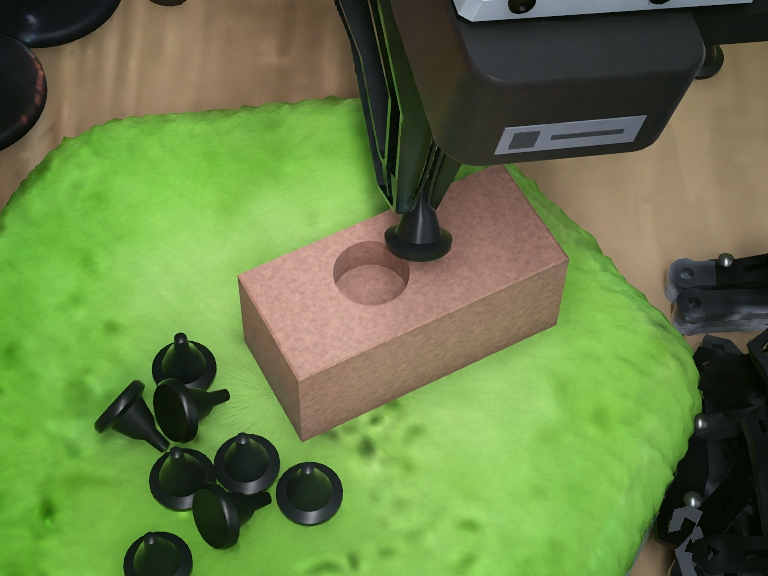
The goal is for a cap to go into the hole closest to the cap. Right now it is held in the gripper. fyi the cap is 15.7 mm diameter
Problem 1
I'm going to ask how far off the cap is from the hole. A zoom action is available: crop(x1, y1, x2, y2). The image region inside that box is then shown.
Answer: crop(280, 90, 580, 390)
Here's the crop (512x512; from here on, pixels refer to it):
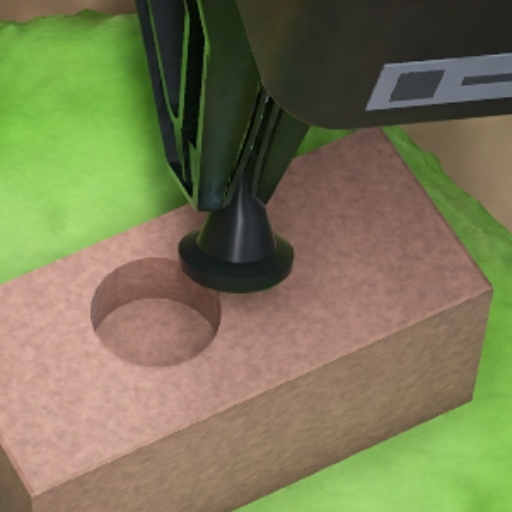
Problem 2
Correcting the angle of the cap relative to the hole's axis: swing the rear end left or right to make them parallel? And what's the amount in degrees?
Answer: 1.1 degrees left
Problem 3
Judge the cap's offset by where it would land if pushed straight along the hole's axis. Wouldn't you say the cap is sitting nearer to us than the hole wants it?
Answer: No
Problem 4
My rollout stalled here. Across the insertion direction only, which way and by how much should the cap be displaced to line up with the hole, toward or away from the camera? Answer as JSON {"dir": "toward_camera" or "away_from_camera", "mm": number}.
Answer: {"dir": "toward_camera", "mm": 3.2}
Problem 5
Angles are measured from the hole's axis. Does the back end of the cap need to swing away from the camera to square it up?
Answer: No
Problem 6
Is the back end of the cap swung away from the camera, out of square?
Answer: Yes
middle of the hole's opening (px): (155, 311)
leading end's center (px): (235, 268)
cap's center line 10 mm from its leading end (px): (239, 202)
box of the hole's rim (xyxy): [90, 257, 221, 367]
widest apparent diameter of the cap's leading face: 116 px
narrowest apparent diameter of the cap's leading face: 55 px
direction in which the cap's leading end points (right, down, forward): [-0.05, 0.87, 0.50]
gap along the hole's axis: 6.7 mm
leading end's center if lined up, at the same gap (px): (156, 284)
